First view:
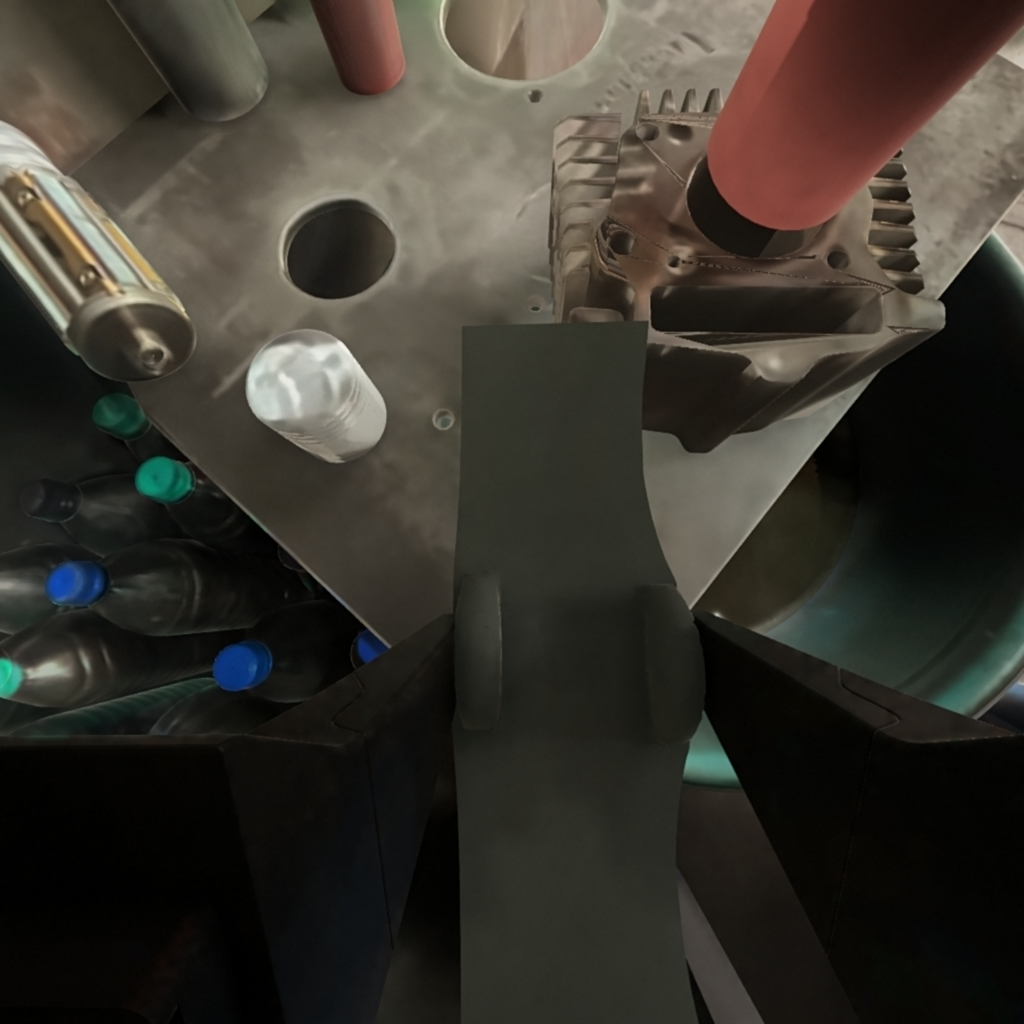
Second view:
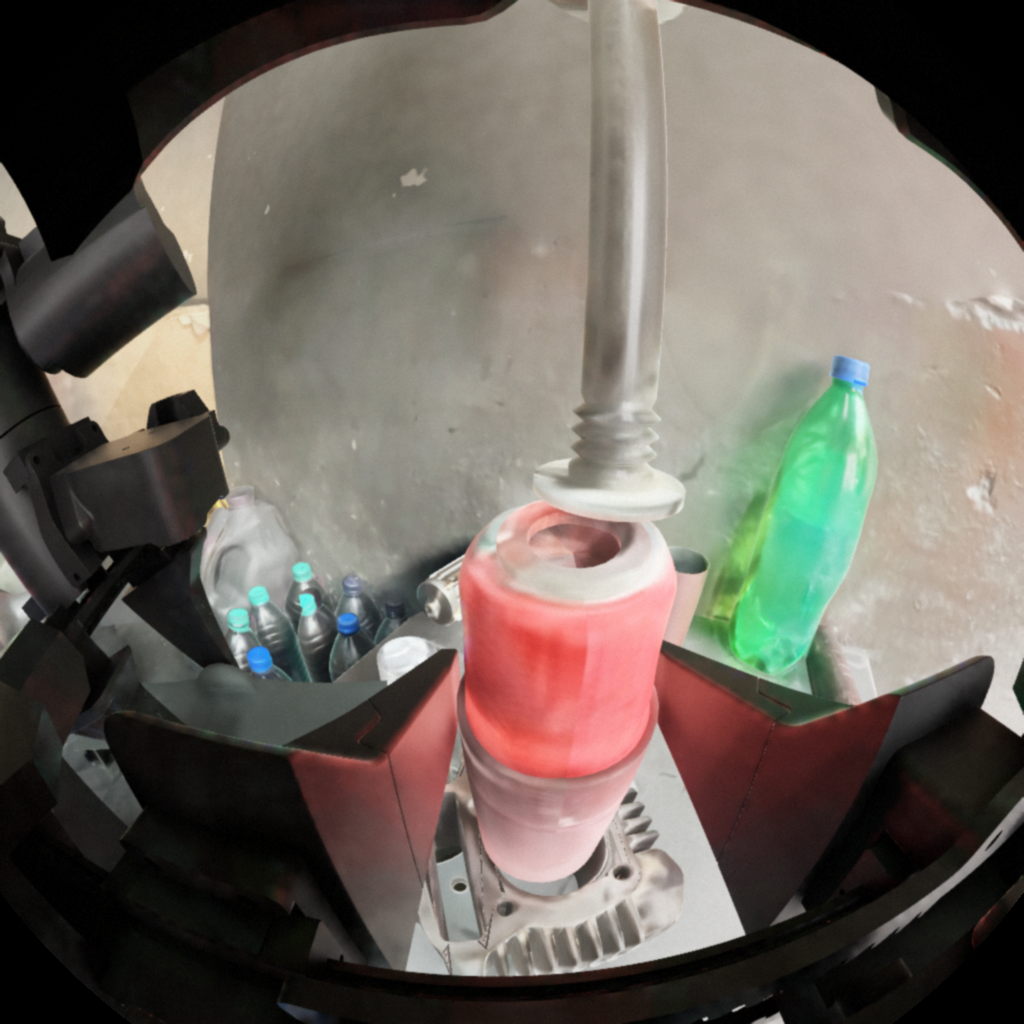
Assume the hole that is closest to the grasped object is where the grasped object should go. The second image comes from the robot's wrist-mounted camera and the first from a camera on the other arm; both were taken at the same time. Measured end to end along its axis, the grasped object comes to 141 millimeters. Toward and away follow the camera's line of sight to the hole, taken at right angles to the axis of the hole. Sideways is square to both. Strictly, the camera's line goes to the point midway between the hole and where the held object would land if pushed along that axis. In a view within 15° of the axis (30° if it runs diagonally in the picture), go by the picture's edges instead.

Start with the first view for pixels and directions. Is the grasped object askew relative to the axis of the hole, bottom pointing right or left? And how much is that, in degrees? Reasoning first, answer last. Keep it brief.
Bottom at (782, 159)
30 mm back along its center line: (861, 48)
If it were straight, that would be at (850, 41)
The difference has a component of 13.3 px right
At about 4.3 px/mm, that's 13.3 / 4.3 = 3.1 mm
Its rear end leans asin(3.1 / 30) = 6° that way, so its bottom points left
Answer: 6 deg left

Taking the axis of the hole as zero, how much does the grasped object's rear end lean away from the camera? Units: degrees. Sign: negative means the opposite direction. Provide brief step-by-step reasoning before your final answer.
Bottom at (782, 159)
30 mm back along its center line: (861, 48)
If it were straight, that would be at (850, 41)
The difference has a component of 1.7 px closer to the camera
At about 3.43 px/mm, that's 1.7 / 3.43 = 0.5 mm
Its rear end leans asin(0.5 / 30) = 1° that way, so its bottom points farther from the camera
Answer: -1

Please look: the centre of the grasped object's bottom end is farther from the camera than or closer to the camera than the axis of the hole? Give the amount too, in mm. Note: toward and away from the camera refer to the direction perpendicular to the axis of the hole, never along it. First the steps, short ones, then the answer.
The first view: bottom at (782, 159), hole at (757, 195)
The second view: bottom at (539, 829), hole at (549, 846)
Let g be the gap along the axis, d the offset away from the first view's camera, and s the offset to the right in the first view
s ≈ 1.1 mm
In the first view it looks 9.9 mm out along the axis: 0.75 g + 0.66 d = 9.9
In the second view it looks -5.6 mm across the axis (right is positive): 1.0 d + 0.02 s = -5.6
Solving: g = 18.1 mm, d = -5.6 mm
Answer: 5.6 mm closer
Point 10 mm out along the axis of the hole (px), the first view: (772, 169)
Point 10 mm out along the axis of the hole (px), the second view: (552, 838)
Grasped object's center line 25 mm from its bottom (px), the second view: (543, 808)
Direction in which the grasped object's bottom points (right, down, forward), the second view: [0.00, 0.87, 0.50]
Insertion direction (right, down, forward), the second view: [-0.04, 0.91, 0.41]
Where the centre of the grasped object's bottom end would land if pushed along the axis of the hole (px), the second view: (536, 845)
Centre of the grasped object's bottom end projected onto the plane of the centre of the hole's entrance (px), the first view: (753, 209)
